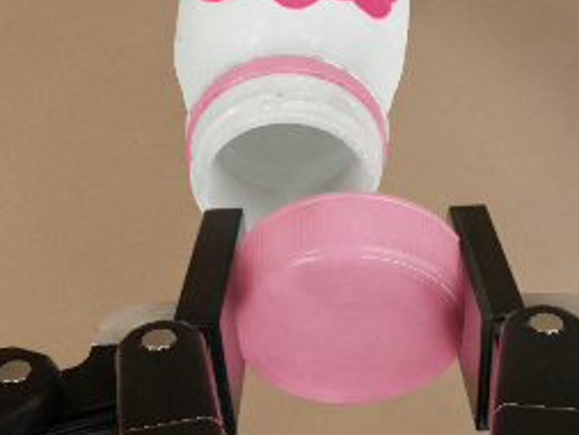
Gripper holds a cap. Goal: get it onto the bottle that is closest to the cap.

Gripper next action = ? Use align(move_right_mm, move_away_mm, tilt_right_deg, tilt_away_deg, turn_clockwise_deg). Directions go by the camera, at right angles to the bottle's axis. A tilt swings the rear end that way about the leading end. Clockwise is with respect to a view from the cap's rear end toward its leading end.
align(-11.0, -0.8, 1, 0, 0)
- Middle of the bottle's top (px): (285, 189)
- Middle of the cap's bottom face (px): (349, 282)
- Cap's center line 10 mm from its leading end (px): (351, 327)
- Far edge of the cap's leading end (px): (349, 358)
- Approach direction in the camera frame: [-0.14, -0.71, 0.69]
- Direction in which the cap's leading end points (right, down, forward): [-0.12, -0.71, 0.69]
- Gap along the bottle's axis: 24.1 mm
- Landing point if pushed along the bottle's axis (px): (343, 191)
